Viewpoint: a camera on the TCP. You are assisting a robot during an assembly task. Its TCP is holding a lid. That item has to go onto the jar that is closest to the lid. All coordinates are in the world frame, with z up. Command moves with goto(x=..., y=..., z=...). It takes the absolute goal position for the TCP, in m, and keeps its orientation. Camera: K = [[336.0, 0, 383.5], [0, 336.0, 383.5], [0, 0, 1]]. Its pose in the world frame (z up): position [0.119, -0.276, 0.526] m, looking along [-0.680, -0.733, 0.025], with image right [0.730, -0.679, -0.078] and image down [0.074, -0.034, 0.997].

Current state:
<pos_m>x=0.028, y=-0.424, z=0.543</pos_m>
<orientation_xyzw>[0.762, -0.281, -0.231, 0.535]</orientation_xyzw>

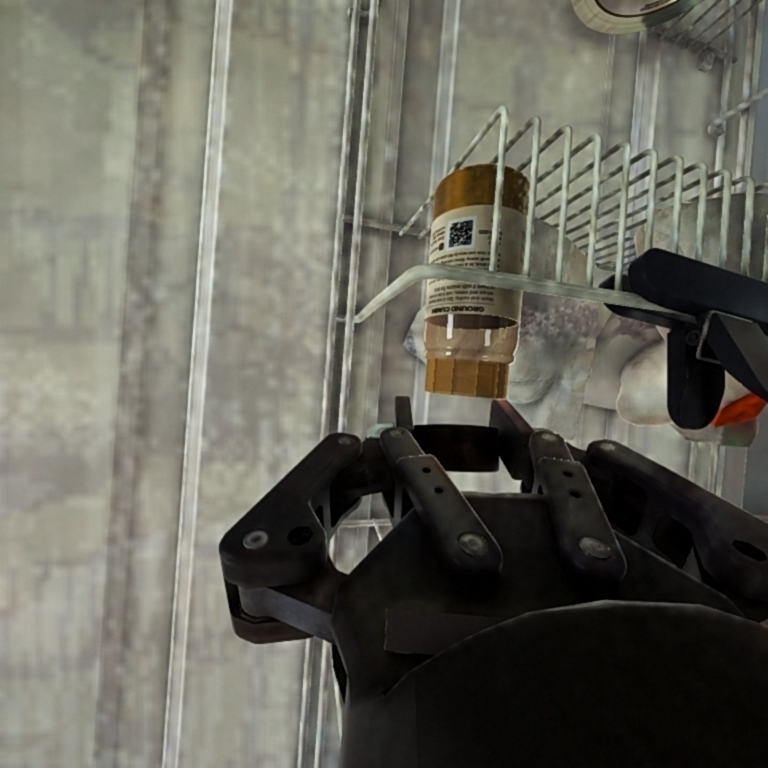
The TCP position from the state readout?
x=0.028, y=-0.424, z=0.543
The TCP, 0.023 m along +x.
goto(x=0.051, y=-0.424, z=0.543)
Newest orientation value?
[0.762, -0.281, -0.231, 0.535]
